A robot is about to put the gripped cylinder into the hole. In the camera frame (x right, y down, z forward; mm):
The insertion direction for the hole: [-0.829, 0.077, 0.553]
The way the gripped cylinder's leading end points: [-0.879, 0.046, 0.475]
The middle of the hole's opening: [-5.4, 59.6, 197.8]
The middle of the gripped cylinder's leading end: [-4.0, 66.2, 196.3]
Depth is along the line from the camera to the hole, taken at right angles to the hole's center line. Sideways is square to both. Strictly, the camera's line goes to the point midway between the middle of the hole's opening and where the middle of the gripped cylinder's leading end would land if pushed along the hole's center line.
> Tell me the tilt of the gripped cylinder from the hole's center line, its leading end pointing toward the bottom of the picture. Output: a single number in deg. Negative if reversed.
0.0

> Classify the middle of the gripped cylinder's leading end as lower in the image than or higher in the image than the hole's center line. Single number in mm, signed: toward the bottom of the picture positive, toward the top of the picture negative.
7

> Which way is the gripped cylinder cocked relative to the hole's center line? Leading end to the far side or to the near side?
near side
